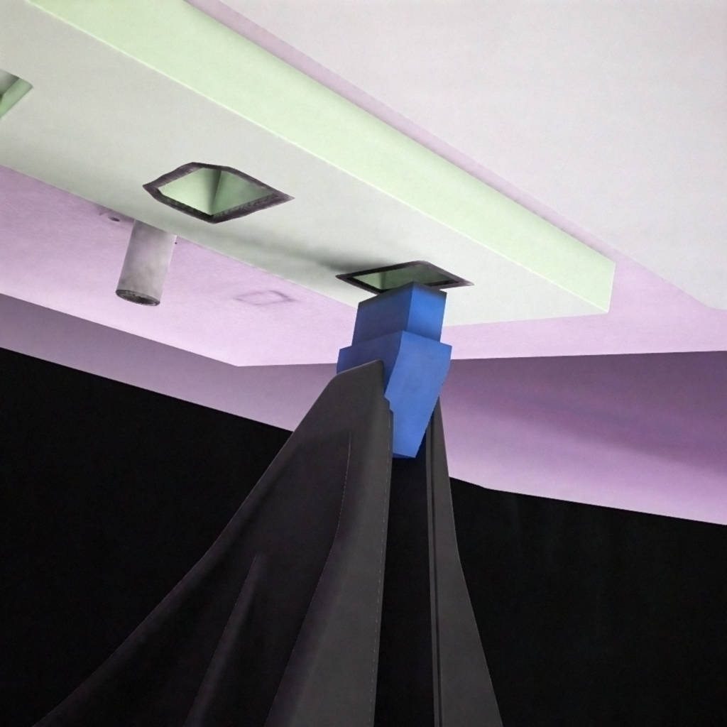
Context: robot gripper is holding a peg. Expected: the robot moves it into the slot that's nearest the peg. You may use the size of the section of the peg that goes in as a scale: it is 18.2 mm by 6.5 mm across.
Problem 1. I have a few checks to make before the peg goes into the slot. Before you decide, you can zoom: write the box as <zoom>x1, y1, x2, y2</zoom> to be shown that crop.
<zoom>300, 260, 480, 440</zoom>
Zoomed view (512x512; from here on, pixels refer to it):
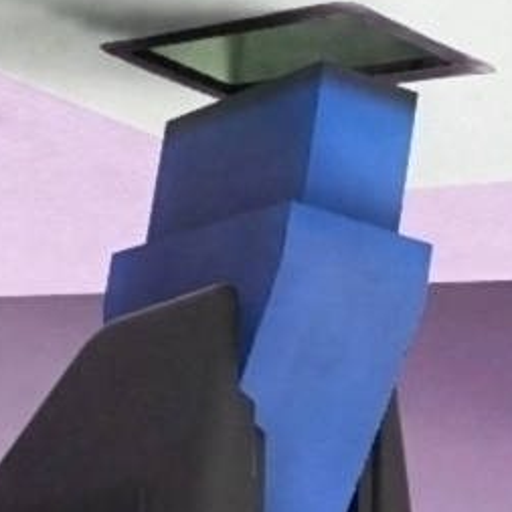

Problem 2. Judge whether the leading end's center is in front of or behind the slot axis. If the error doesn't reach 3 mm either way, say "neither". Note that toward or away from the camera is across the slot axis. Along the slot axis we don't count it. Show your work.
Leading end at [286, 107], slot at [285, 58]
Gap along the axis ≈ 3.0 mm
Pushed straight in, it lands at [295, 59]
Its miss has a component of 0.9 px toward the viewer
Scale that way ≈ 4.91 px/mm
Offset = 0.9 / 4.91 = 0.2 mm
Answer: neither

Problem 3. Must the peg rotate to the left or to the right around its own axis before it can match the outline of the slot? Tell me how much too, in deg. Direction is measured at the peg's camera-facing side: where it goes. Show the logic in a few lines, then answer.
Across its leading end, its midline runs from [239, 92] to [332, 122]
Matched to the slot, that would run from [245, 90] to [325, 124]
So it's rolled about 11° to the left
Answer: 11° right

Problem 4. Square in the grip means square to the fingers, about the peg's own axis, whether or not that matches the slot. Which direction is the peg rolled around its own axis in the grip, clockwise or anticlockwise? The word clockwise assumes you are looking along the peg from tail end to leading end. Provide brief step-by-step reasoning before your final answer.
Across its leading end, its midline runs from [239, 92] to [332, 122]
Square in the fingers, that would run from [247, 90] to [324, 124]
So it's rolled about 14° anticlockwise
Answer: Anticlockwise

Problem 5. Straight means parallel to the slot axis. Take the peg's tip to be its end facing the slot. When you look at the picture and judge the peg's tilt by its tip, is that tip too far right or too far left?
The tip is too far left.

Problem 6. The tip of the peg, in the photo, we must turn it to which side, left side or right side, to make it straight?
right

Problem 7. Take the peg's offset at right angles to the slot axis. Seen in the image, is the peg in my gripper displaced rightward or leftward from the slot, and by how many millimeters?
Rightward, 0.6 mm

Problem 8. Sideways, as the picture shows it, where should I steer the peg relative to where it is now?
Further left

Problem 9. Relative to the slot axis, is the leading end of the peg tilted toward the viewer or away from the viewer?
Away

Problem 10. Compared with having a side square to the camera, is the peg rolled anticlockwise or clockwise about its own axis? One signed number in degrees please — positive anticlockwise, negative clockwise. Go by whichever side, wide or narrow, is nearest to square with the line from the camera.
-29
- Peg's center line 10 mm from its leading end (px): [260, 270]
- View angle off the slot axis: 73°
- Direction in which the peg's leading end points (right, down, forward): [0.16, -0.96, 0.22]
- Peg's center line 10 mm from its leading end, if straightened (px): [254, 270]
